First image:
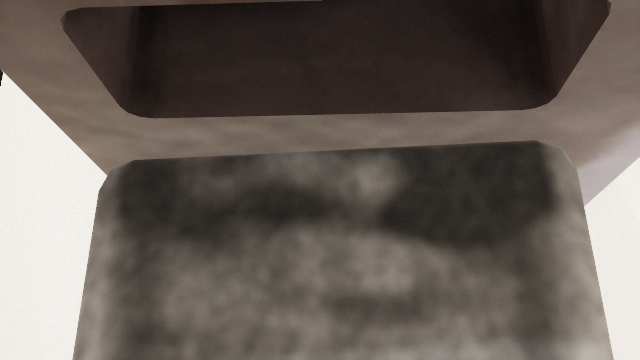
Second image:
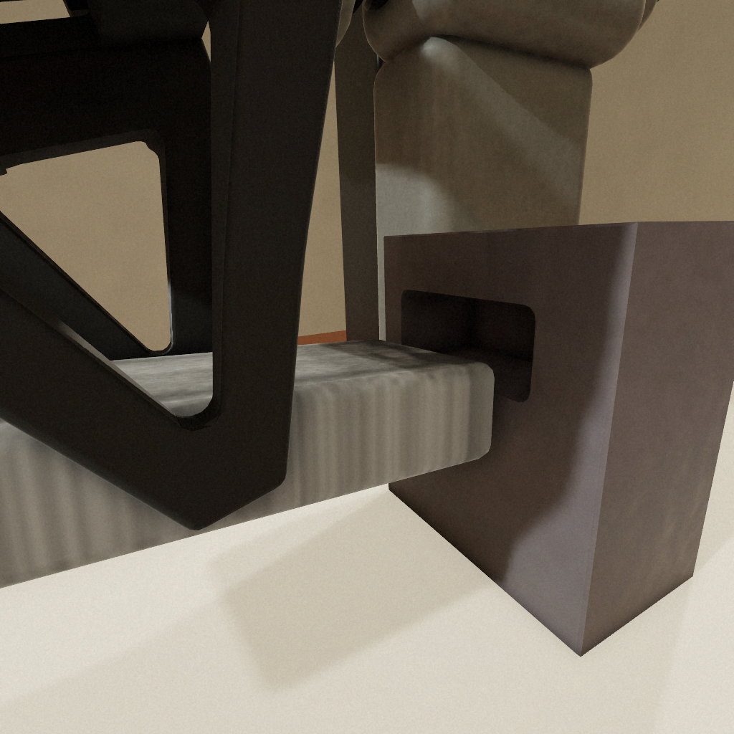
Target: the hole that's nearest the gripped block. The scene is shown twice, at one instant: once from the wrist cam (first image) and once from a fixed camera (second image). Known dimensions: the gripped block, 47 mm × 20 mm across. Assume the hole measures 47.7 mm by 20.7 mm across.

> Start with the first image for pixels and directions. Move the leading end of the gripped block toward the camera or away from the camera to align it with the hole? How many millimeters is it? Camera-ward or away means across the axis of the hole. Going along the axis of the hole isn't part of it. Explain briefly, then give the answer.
The first image: leading end at (335, 181), hole at (333, 66)
The second image: leading end at (428, 387), hole at (454, 338)
Let g be the gap along the axis, d the offset away from the first image's camera, and s the offset to the right in the first image
s ≈ 0.1 mm
In the first image it looks 12.6 mm out along the axis: 0.85 g + 0.52 d = 12.6
In the second image it looks 11.0 mm across the axis (down is positive): 0.96 d + 0.29 s = 11.0
Solving: g = 7.8 mm, d = 11.4 mm
Answer: Toward, 11.4 mm
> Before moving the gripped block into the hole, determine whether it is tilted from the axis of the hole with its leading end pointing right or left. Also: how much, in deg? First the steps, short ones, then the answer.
Leading end at (335, 181)
10 mm back along its center line: (337, 269)
If it were straight, that would be at (336, 270)
The difference has a component of 0.3 px right
At about 9.53 px/mm, that's 0.3 / 9.53 = 0.0 mm
Its rear end leans asin(0.0 / 10) = 0° that way
Answer: 0°
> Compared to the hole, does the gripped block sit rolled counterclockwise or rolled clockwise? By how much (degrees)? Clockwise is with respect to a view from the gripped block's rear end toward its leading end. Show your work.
Across its leading end, its midline runs from (138, 190) to (544, 172)
Matched to the hole, that would run from (134, 186) to (541, 177)
So it's rolled about 3° counterclockwise
Answer: Counterclockwise, 3°
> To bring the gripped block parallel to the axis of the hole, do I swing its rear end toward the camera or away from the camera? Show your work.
If it were straight, the gripped block would be seen about 69° from end-on
It's seen about 66° from end-on
Its rear end leans 69 - 66 = 3° toward the camera, so its leading end points away from the camera
Answer: Away
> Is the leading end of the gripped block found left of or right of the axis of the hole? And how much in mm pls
Right, 0.1 mm
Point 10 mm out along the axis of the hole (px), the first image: (334, 160)
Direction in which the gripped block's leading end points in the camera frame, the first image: [0.00, -0.91, 0.41]
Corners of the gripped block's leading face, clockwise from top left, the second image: (381, 338), (499, 364), (494, 456), (381, 403)
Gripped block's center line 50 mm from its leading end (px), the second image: (218, 420)
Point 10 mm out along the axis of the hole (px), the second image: (421, 343)
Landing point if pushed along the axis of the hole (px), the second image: (453, 382)
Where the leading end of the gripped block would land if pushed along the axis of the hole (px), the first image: (334, 118)
